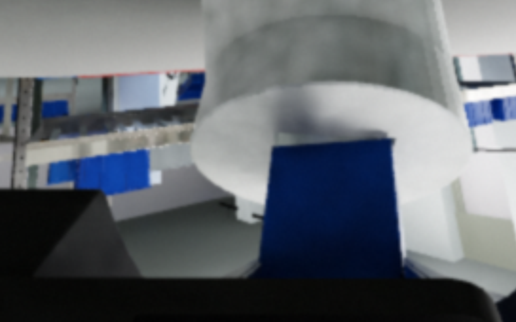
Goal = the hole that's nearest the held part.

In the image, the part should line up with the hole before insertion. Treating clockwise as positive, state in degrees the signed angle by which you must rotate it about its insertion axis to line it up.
+14°

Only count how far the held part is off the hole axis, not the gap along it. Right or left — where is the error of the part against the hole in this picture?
Right

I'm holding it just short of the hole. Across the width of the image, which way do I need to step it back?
To the left.

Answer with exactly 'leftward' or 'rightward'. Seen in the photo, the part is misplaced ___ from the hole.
rightward

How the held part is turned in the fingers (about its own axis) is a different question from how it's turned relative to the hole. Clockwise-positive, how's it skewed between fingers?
-10°
